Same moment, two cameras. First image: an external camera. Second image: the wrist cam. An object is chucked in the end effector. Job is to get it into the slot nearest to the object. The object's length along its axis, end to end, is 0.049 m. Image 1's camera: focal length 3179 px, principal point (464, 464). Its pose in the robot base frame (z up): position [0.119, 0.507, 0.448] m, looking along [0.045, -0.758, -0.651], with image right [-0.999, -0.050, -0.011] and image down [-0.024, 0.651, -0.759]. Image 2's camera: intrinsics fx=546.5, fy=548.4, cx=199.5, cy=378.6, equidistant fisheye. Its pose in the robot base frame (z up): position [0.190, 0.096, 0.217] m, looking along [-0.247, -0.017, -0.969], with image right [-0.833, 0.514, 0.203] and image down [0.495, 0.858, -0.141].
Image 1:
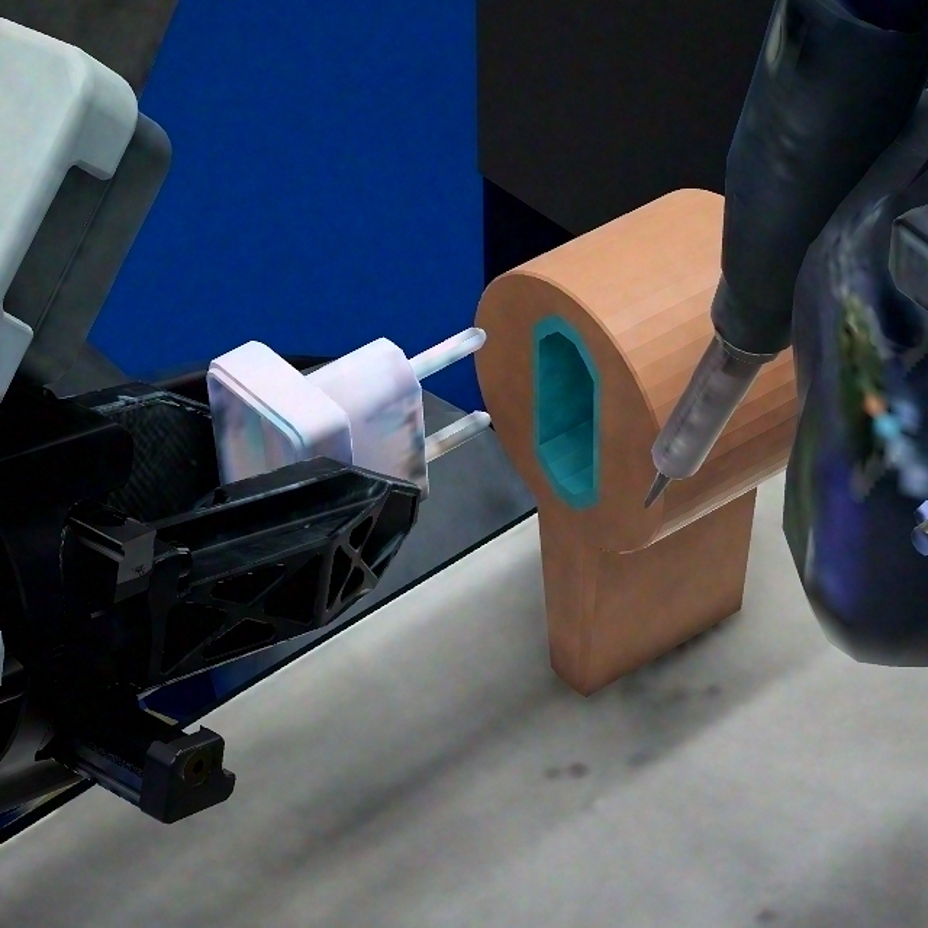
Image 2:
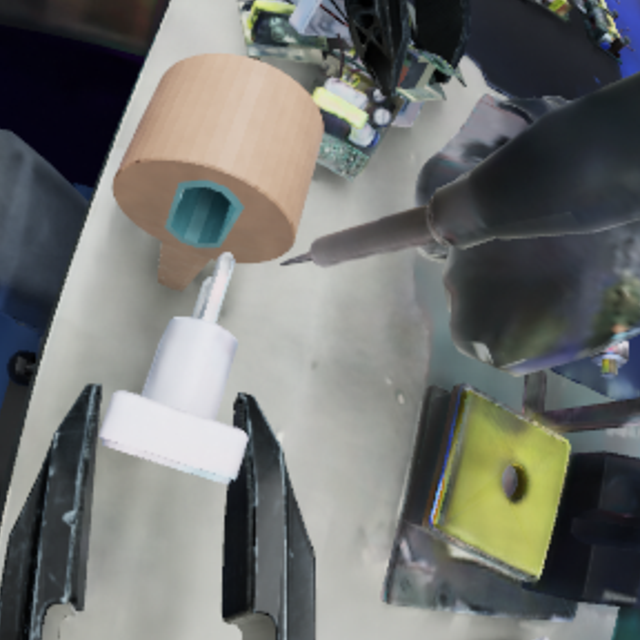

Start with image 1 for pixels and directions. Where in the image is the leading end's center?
(485, 376)
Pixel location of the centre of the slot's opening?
(566, 414)
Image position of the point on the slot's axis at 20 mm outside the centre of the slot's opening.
(481, 458)
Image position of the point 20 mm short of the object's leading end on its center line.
(394, 424)
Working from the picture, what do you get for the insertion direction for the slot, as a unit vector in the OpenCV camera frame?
[0.79, -0.41, 0.46]
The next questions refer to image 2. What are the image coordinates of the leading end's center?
(219, 267)
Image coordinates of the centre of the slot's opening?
(201, 217)
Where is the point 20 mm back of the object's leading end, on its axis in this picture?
(194, 344)
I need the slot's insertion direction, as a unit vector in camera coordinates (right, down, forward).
[0.30, -0.93, 0.20]
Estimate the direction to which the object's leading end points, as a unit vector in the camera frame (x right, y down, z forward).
[0.30, -0.94, 0.17]
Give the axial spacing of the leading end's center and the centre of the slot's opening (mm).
24.2
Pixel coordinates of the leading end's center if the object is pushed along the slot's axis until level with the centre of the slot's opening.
(246, 186)
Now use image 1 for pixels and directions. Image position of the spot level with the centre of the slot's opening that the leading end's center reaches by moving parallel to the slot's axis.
(591, 322)
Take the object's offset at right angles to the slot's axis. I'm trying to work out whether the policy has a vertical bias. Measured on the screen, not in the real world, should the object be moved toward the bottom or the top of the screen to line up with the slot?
Bottom
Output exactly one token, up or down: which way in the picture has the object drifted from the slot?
up
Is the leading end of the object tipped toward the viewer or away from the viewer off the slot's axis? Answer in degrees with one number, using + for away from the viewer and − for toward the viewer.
-0.9
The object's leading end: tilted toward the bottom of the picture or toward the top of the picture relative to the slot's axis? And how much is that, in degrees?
1.4 degrees up
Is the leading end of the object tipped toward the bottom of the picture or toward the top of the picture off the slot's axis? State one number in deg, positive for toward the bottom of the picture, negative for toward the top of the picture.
-1.4
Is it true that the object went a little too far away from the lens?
No
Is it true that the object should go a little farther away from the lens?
Yes
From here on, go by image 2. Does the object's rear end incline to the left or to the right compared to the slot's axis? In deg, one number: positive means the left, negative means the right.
-0.2
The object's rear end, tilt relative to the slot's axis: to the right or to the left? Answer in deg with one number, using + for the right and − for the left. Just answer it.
+0.2
